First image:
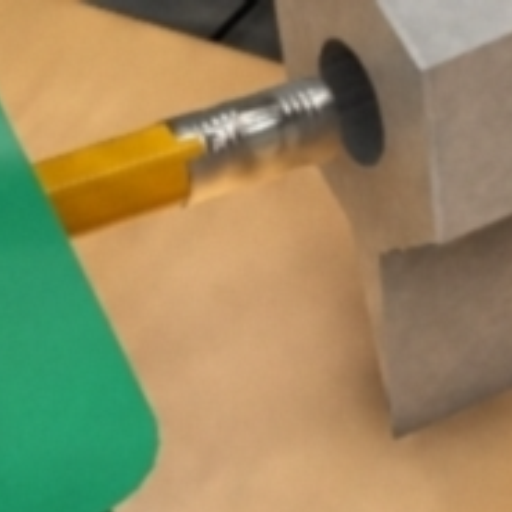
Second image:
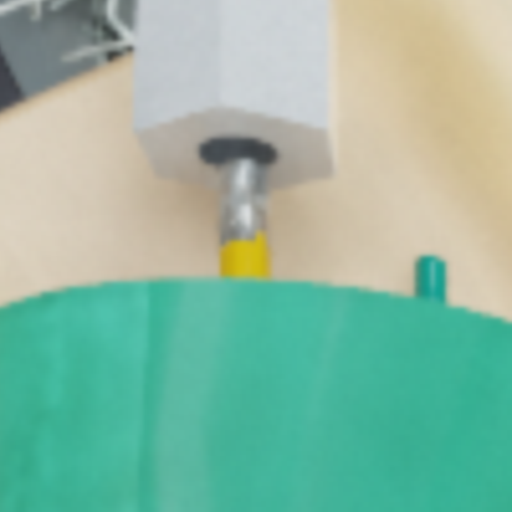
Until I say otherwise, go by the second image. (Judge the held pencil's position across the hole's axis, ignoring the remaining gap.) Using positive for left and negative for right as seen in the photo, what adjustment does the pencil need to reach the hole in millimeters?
+0.7 mm

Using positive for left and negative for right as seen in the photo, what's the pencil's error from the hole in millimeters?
-0.7 mm

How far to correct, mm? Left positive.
0.7 mm

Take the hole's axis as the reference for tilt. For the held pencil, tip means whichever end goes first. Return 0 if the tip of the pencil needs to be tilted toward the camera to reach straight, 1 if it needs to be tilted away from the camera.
0

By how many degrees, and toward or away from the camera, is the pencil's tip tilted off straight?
8 degrees, away from the camera.

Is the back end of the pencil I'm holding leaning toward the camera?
Yes.

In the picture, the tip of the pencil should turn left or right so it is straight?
right
